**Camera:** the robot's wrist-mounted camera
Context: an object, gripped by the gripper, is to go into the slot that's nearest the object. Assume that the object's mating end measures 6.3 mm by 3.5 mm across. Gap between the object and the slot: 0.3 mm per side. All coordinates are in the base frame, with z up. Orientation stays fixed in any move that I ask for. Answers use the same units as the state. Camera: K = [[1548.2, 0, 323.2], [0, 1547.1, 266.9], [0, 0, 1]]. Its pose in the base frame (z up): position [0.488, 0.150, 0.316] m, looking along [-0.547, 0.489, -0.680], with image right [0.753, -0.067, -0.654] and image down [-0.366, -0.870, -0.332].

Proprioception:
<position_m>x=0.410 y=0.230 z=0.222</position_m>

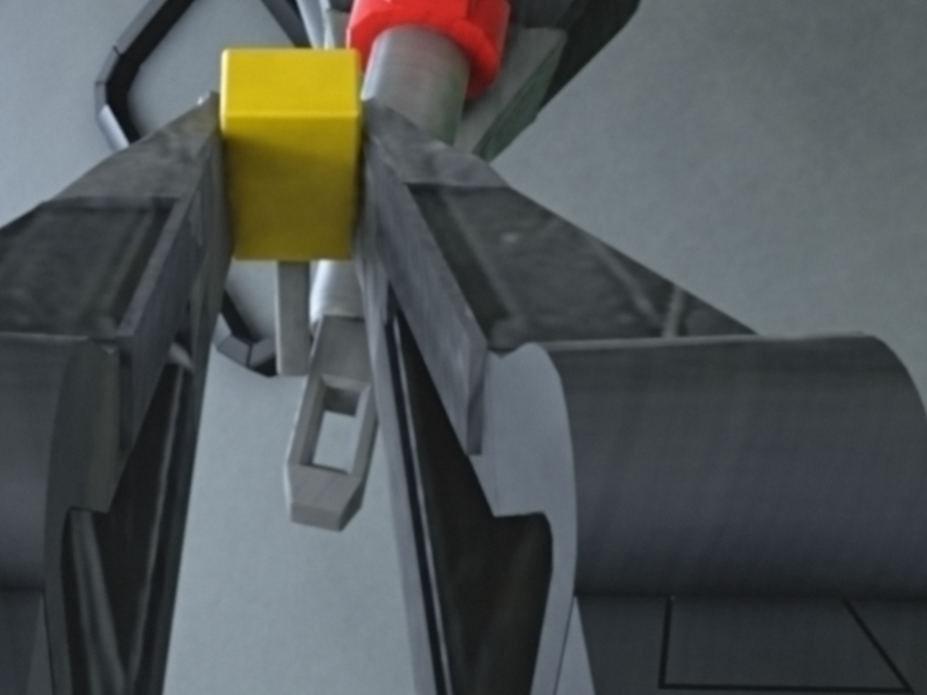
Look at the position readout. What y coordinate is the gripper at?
0.230
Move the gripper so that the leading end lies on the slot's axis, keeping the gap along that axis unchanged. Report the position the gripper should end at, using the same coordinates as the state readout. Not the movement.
x=0.413 y=0.223 z=0.219
